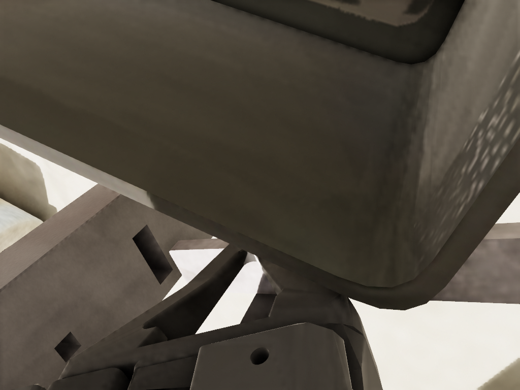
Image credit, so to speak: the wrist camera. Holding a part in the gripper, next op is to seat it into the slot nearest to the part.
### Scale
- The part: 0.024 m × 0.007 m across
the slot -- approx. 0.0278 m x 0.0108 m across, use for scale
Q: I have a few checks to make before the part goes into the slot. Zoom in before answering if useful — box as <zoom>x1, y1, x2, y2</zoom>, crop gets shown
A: <zoom>100, 160, 280, 340</zoom>
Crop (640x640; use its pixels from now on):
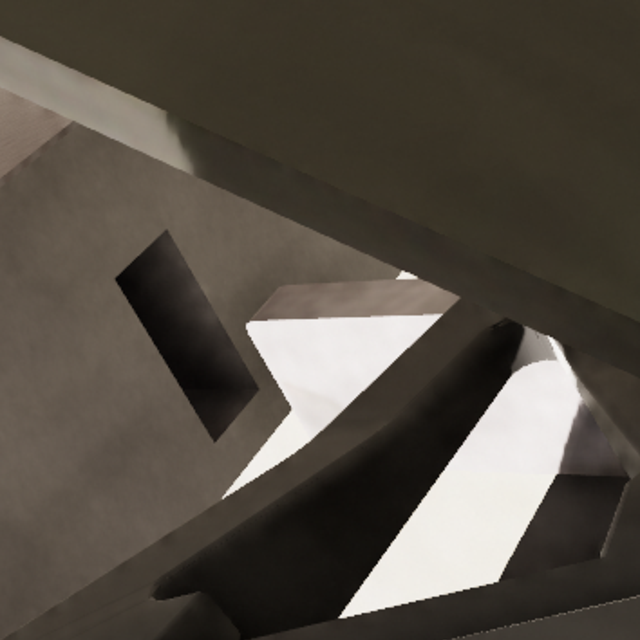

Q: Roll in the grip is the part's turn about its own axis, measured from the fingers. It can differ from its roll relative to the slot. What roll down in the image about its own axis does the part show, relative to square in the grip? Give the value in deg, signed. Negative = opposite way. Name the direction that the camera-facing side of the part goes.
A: 0

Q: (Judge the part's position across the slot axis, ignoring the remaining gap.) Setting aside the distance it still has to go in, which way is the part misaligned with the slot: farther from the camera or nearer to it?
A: Farther

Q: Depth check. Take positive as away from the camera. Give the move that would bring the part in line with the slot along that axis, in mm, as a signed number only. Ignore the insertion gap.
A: -2.4

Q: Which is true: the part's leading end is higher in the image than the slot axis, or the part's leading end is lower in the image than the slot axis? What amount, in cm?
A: 0.55 cm lower

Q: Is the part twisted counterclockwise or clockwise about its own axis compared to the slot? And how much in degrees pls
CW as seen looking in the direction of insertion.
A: 1° counterclockwise
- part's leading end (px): [300, 376]

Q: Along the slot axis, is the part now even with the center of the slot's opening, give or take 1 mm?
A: no
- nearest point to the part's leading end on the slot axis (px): [287, 333]
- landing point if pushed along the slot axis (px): [203, 378]
